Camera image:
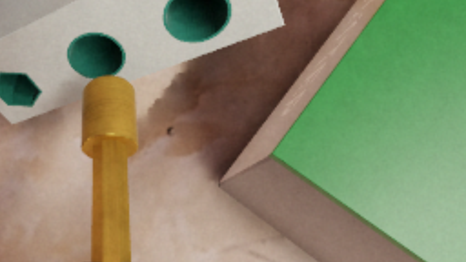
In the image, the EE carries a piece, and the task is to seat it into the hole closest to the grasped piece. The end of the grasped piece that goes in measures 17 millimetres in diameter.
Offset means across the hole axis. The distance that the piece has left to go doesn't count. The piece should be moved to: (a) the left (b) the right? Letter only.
a
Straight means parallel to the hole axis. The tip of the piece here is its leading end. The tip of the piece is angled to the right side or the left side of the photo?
It is angled to the left side.
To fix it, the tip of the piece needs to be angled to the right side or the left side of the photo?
It needs to be angled to the right side.
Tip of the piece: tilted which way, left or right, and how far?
6° to the left
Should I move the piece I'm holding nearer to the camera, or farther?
I should move it farther.
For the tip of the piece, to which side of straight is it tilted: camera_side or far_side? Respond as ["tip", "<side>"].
["tip", "camera_side"]
